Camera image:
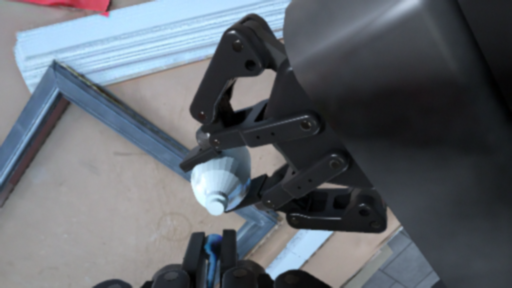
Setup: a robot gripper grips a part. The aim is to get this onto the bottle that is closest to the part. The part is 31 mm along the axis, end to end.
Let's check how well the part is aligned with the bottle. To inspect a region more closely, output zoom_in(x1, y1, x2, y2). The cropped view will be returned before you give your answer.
zoom_in(140, 138, 290, 288)
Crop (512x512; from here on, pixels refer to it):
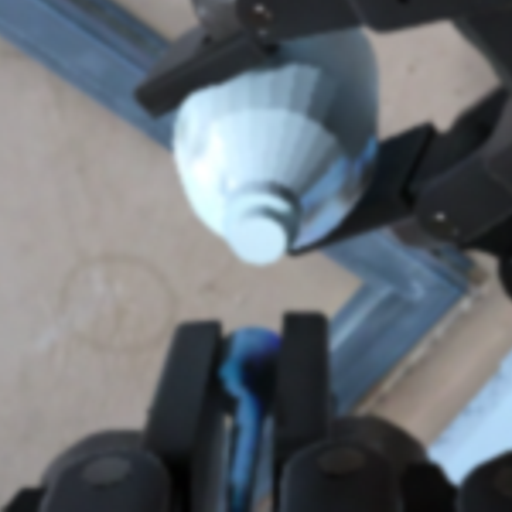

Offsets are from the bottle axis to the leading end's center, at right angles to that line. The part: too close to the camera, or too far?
Too far

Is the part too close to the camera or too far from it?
Too far

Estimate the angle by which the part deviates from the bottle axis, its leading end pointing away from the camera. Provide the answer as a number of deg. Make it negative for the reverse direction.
+4.3

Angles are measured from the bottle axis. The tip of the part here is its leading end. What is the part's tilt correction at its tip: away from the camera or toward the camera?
The tip needs 4.3° toward the camera.
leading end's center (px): [253, 365]
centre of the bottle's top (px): [258, 240]
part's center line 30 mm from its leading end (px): [234, 507]
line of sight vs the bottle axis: 31.8°
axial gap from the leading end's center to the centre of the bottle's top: 20 mm
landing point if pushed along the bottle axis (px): [262, 288]
